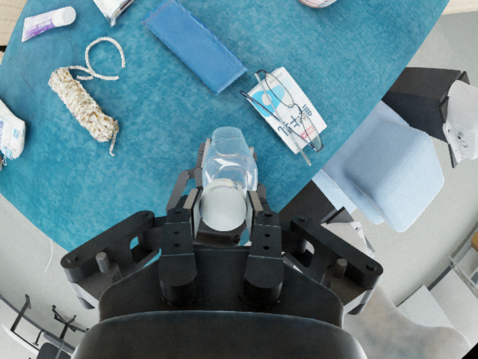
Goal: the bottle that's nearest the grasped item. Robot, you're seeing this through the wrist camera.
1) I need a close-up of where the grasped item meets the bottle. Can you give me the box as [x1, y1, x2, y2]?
[190, 160, 290, 260]
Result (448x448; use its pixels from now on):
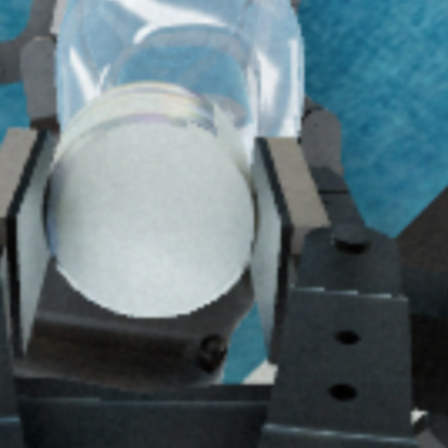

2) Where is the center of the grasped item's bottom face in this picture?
(151, 178)

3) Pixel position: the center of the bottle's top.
(184, 162)

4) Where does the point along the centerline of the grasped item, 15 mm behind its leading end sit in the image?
(151, 215)

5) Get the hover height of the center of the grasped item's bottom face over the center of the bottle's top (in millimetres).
2.3 mm

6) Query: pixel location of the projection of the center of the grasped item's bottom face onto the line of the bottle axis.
(184, 169)

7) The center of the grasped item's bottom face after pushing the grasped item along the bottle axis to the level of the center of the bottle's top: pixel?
(151, 171)

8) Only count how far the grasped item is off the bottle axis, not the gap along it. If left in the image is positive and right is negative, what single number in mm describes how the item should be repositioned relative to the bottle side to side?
-5.6 mm

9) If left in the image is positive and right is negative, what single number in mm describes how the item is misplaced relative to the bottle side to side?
+5.6 mm

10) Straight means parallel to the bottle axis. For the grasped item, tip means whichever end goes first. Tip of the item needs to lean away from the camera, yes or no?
No

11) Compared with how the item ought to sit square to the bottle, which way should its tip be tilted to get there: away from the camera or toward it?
Toward it
